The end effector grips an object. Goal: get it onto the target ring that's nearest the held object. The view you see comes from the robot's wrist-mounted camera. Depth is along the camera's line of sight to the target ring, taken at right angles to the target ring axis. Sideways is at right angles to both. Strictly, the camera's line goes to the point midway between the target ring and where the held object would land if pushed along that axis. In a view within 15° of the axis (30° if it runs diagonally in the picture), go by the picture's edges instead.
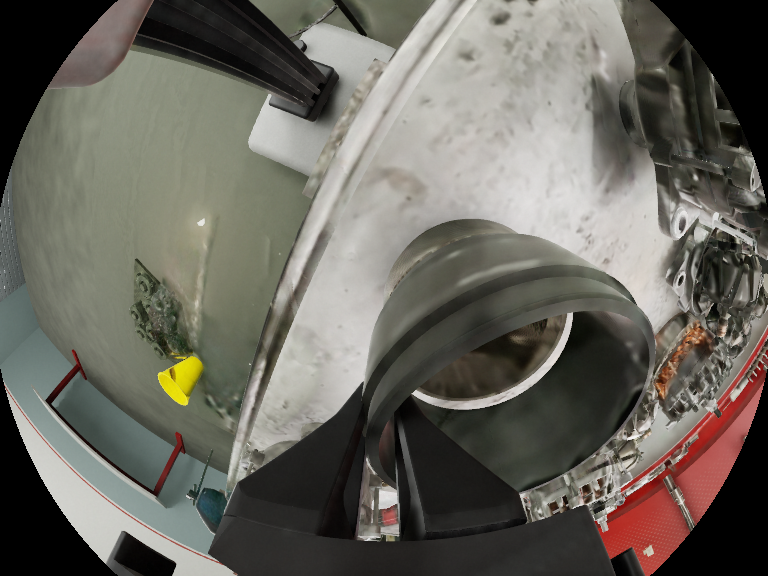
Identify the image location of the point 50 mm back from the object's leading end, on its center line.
(519, 414)
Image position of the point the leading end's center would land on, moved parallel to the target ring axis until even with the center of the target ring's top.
(482, 330)
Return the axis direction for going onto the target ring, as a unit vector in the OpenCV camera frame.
[0.03, -0.46, 0.89]
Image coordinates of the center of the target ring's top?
(484, 340)
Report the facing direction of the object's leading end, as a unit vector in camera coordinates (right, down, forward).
[0.04, -0.40, 0.91]
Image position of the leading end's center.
(487, 342)
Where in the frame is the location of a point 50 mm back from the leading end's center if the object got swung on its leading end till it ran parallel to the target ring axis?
(518, 419)
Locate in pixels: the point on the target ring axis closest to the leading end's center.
(489, 352)
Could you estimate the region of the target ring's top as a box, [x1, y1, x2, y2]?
[386, 245, 568, 401]
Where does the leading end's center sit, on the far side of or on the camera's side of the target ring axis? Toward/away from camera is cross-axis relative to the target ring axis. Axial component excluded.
Camera's side
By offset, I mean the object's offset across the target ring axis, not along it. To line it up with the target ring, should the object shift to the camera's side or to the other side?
the other side
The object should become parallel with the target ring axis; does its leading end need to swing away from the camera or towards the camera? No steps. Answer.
Towards
